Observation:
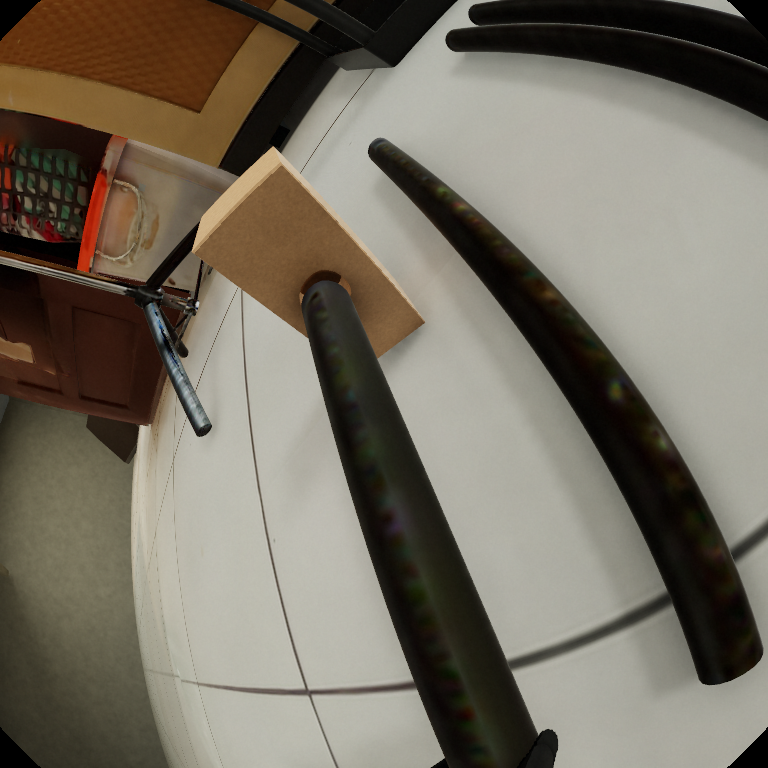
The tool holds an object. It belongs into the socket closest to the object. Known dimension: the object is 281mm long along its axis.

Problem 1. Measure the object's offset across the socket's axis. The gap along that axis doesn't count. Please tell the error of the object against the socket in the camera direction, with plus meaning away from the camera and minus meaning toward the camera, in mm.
+2.7 mm
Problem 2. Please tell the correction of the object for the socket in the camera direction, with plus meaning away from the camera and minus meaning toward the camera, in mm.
-2.7 mm
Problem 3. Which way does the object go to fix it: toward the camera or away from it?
Toward the camera, 2.7 mm.
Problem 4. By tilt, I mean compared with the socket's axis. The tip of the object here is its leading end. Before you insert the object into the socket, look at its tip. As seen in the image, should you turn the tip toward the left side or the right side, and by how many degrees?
The left side, 2 degrees
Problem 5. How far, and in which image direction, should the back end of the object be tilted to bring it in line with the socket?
2° to the right
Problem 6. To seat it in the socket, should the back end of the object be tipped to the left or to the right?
right
